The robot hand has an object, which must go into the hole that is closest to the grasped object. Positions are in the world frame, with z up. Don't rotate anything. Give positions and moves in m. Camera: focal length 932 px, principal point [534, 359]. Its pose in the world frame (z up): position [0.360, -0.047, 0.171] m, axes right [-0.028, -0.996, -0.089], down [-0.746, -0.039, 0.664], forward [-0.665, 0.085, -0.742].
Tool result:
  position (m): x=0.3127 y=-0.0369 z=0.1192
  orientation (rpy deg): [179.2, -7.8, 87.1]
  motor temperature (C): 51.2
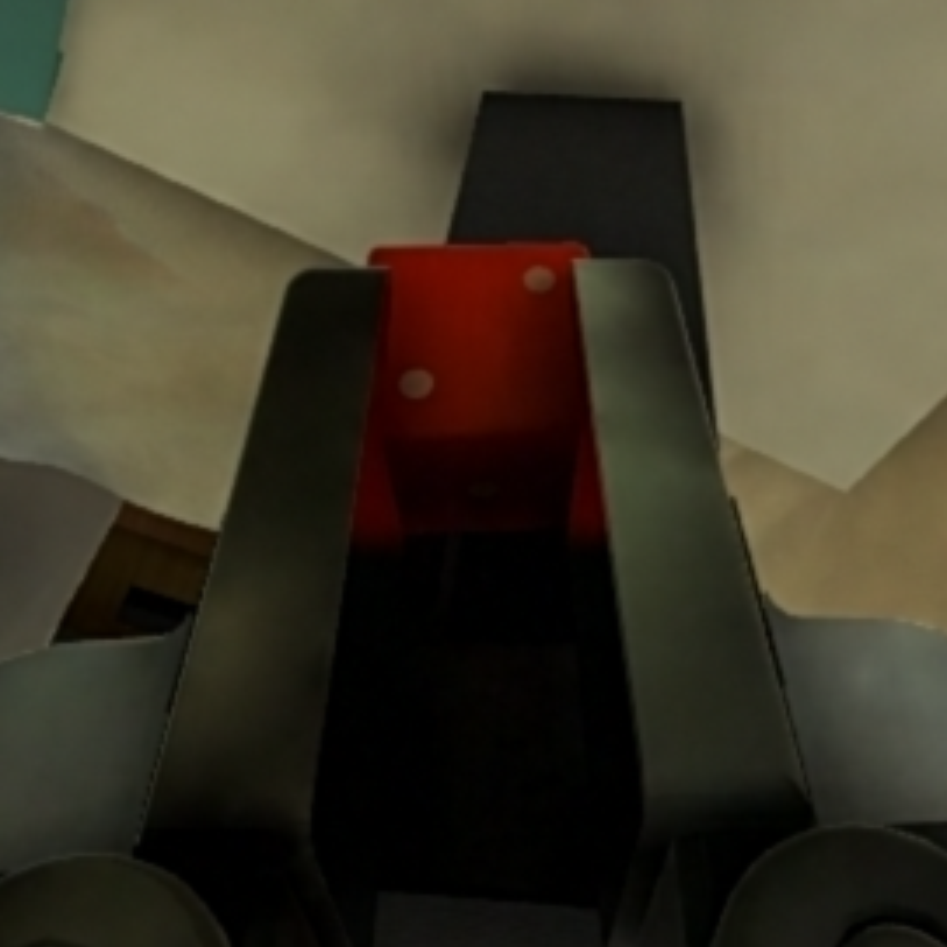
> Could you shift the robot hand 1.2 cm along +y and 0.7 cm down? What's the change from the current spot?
x=0.0000 y=0.0120 z=-0.0070
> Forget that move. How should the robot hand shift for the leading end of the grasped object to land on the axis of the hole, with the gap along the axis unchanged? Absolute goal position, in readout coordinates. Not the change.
x=0.3124 y=-0.0429 z=0.1217
